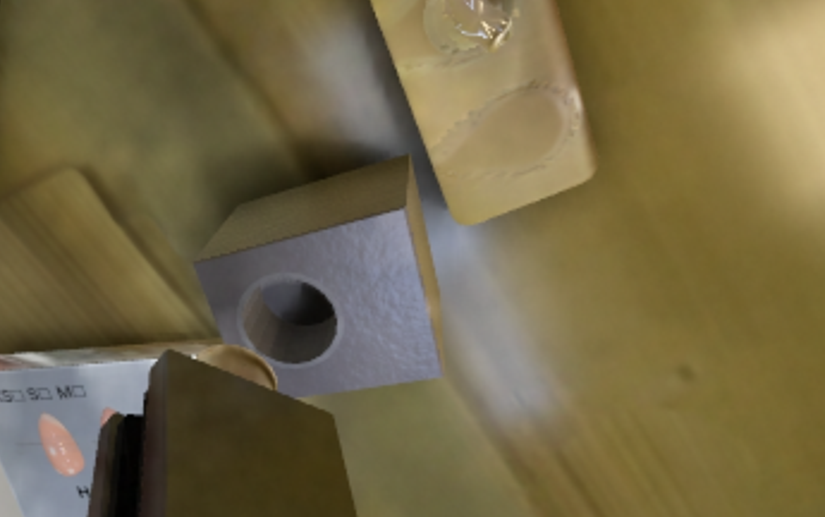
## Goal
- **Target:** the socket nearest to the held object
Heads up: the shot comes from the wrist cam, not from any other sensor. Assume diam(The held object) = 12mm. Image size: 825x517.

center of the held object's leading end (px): (233, 381)
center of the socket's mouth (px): (288, 322)
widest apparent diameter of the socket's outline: 96 px
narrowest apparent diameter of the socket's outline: 83 px
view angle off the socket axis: 29°
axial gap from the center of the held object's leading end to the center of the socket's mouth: 21.9 mm
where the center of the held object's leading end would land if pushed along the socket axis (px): (267, 308)

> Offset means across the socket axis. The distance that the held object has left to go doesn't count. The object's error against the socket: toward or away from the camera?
Toward
